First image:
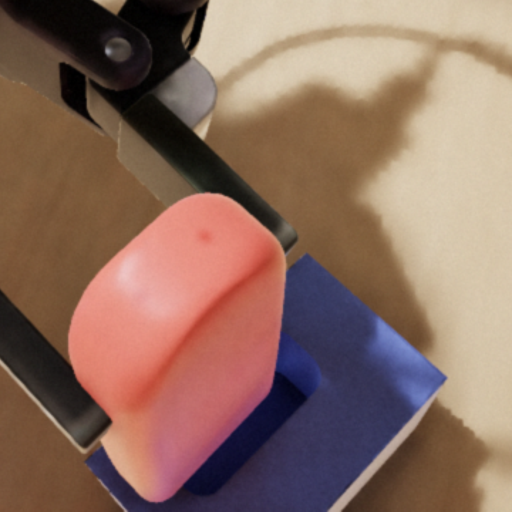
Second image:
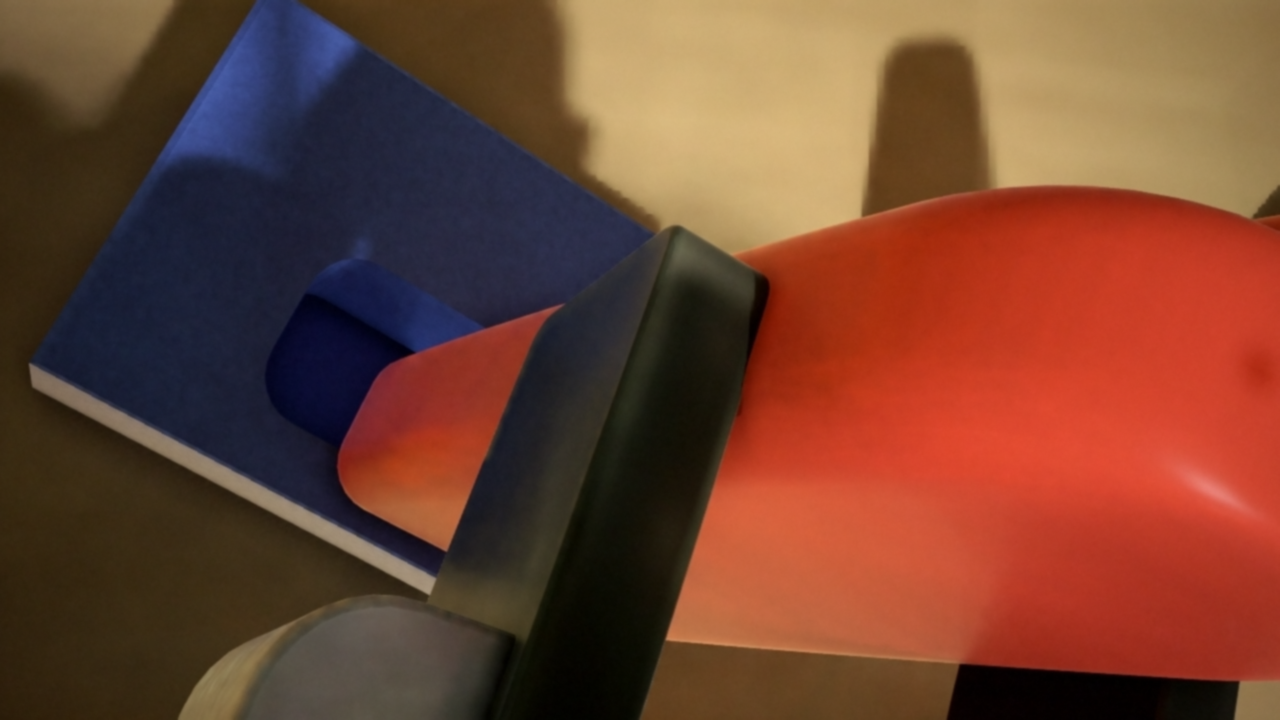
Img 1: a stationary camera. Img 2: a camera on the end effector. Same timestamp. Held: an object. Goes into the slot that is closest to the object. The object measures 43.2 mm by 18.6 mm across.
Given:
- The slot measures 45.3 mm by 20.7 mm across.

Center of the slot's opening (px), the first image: (239, 408)
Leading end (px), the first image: (194, 417)
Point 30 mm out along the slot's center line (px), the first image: (237, 373)
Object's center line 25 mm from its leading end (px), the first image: (192, 396)
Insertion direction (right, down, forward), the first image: [0.00, 0.50, 0.87]
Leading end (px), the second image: (520, 499)
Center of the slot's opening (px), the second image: (462, 415)
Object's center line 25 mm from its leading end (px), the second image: (608, 490)
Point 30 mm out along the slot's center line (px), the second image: (545, 405)
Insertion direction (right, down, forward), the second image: [-0.39, 0.07, 0.92]
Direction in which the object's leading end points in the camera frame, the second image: [-0.43, 0.12, 0.89]
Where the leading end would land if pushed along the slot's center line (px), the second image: (511, 498)
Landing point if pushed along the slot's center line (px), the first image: (195, 421)
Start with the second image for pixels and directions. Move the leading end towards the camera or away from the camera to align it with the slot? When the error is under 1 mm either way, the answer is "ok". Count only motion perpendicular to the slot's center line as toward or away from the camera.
Towards
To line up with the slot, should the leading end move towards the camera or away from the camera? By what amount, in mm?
Towards, 6 mm
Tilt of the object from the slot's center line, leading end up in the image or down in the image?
Down
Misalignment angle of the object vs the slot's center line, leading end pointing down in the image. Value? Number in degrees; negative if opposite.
3
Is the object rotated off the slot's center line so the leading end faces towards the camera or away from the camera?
Towards
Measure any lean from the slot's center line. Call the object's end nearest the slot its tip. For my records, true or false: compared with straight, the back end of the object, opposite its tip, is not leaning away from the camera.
False
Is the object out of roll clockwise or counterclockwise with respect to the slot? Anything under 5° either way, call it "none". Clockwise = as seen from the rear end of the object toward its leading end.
none
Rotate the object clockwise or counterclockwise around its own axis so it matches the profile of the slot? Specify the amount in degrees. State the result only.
Clockwise, 1°
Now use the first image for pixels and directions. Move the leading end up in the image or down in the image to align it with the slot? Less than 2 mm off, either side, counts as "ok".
Up
